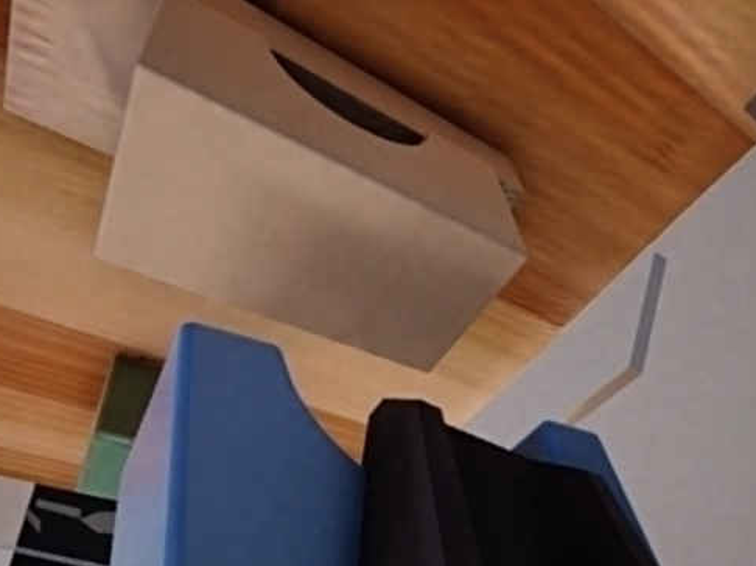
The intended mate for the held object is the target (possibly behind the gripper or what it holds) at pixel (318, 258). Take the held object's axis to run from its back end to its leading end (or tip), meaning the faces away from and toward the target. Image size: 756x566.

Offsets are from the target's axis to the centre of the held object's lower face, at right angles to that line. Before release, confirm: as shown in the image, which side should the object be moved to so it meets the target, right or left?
Left
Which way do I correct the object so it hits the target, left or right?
left
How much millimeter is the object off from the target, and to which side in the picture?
5.8 mm to the right
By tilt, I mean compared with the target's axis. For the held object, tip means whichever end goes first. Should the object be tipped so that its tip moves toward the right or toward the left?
Its tip should move toward the right.
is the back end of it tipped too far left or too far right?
right
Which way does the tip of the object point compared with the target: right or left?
Left
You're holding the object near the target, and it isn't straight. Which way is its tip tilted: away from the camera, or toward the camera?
toward
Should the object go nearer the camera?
Yes
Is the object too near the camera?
No
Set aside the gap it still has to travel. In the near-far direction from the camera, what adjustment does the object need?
Move it nearer the camera.
